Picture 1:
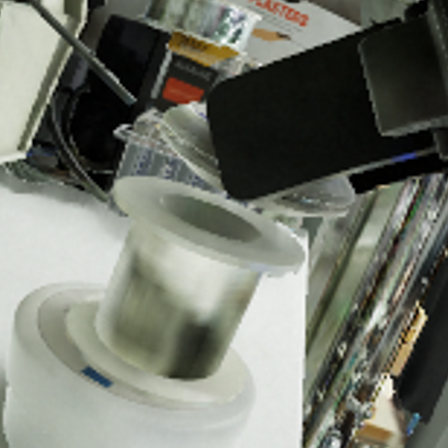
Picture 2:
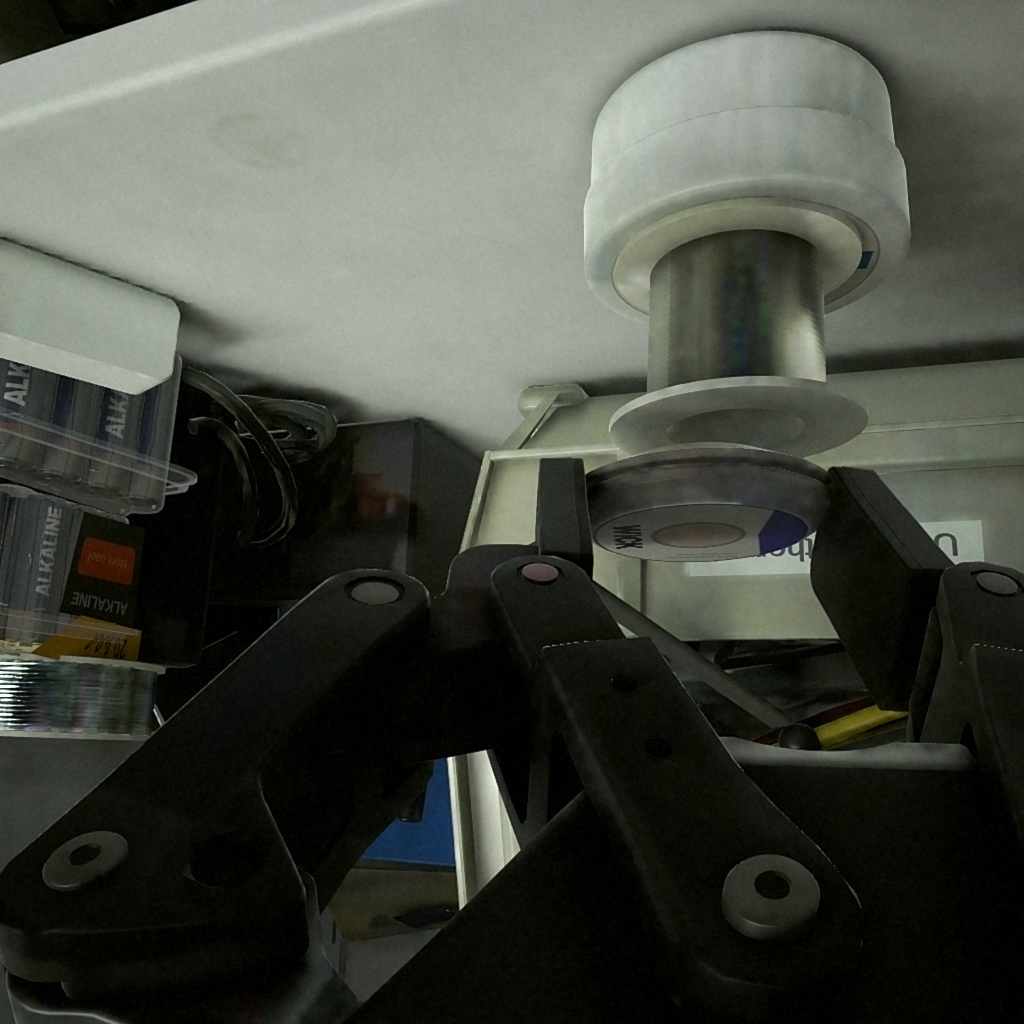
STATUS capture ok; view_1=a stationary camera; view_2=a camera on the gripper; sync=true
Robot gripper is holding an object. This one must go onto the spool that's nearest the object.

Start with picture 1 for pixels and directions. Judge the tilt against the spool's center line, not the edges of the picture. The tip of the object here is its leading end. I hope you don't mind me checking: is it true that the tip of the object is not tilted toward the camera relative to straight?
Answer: Yes
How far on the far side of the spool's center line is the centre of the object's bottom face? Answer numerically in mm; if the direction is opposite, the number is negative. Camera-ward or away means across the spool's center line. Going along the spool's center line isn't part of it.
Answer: 5
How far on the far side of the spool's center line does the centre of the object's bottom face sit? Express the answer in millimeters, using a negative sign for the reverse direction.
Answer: 5
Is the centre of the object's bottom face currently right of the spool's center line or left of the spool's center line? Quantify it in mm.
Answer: Right, 5 mm
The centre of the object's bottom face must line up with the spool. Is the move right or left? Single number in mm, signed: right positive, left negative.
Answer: -5
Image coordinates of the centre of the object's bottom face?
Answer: (246, 185)
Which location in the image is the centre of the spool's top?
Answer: (210, 216)
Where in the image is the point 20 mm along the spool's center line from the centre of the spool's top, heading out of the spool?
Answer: (245, 126)
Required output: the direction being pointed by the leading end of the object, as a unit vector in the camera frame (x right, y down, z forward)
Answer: [-0.43, 0.86, 0.27]
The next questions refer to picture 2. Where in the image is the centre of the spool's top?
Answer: (735, 432)
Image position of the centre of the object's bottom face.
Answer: (697, 470)
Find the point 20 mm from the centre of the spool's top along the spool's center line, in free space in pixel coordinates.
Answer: (736, 546)
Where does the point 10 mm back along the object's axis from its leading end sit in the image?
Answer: (700, 527)
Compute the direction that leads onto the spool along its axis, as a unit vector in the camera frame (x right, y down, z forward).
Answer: [0.04, -0.97, 0.24]
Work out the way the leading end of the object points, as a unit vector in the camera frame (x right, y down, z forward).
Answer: [0.02, -0.95, 0.30]
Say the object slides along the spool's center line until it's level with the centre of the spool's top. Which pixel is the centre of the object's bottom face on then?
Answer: (697, 427)
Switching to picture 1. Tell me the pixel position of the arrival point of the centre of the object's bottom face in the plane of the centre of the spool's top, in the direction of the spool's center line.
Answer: (233, 218)
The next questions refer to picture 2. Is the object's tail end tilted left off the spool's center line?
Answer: No
